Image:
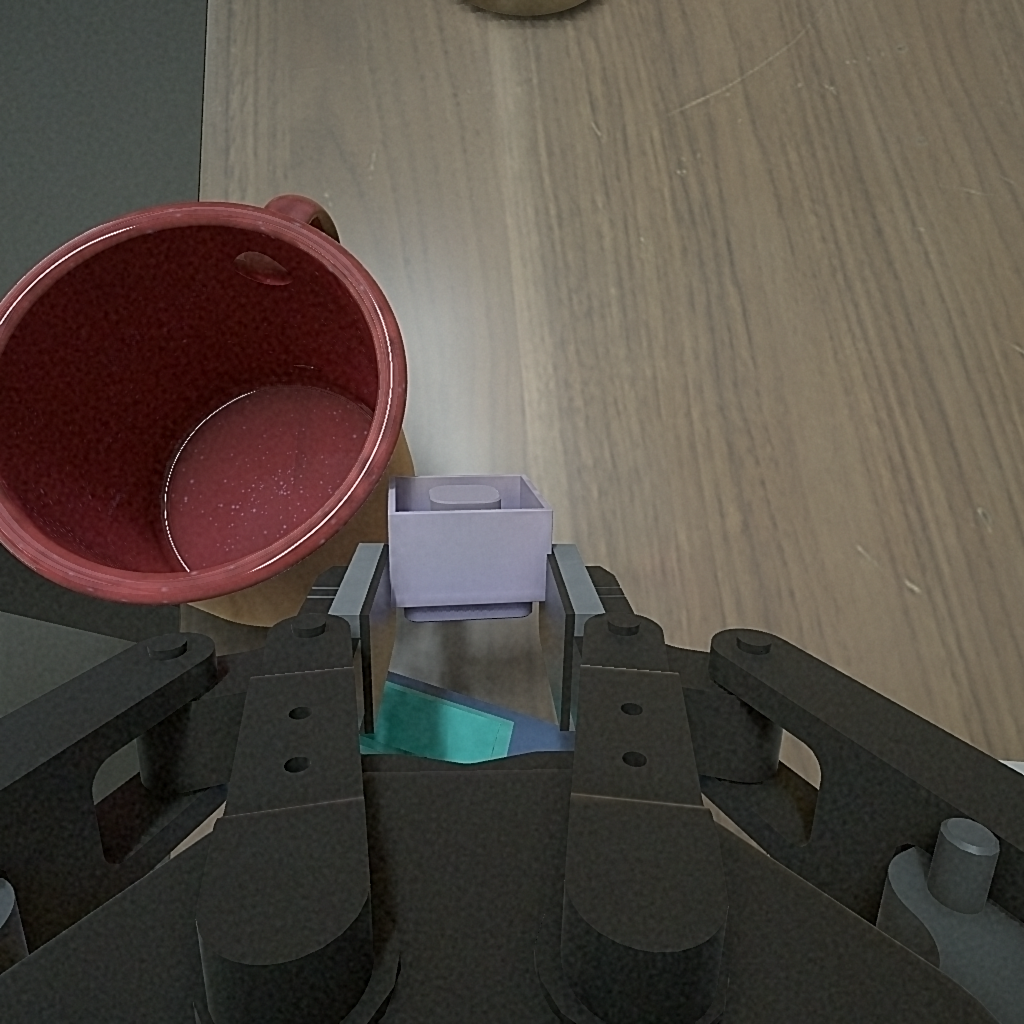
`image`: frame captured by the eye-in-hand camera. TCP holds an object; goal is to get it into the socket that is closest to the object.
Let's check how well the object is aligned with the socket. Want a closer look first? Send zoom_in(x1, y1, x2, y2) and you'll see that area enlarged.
zoom_in(210, 360, 690, 840)
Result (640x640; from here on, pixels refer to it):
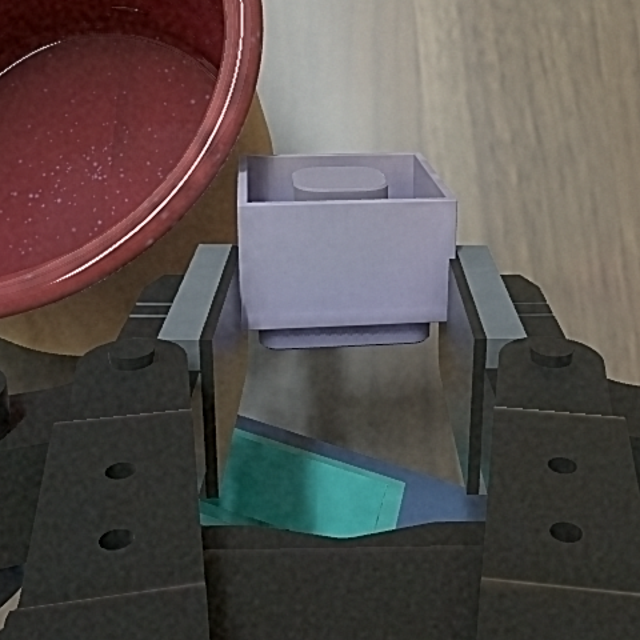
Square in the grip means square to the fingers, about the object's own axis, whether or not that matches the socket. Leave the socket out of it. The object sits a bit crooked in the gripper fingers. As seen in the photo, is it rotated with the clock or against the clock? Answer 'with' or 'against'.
against
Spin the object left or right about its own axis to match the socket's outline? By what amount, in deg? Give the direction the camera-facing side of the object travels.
16° left
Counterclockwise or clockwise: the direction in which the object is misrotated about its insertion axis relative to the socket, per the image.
counterclockwise
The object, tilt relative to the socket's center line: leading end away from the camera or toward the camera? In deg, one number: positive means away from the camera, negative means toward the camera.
9
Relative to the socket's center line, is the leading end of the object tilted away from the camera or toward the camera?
Away
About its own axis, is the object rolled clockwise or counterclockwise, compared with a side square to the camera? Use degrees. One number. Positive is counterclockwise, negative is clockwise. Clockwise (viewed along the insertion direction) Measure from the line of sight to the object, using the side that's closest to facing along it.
5
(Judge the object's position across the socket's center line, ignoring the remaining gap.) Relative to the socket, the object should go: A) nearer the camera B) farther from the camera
A
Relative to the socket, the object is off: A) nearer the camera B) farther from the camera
B
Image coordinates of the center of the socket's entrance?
(284, 491)
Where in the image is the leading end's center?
(339, 314)
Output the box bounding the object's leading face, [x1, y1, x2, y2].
[257, 283, 433, 352]
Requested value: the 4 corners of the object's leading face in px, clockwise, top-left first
(257, 289), (406, 283), (433, 343), (259, 352)
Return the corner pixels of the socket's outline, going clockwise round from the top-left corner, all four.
(219, 429), (387, 483), (365, 567), (159, 500)
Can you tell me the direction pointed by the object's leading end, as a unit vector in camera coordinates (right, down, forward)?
[-0.02, 0.96, 0.27]
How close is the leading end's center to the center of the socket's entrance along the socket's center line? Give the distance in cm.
3.11 cm
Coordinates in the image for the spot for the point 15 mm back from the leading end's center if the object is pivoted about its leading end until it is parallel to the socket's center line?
(364, 228)
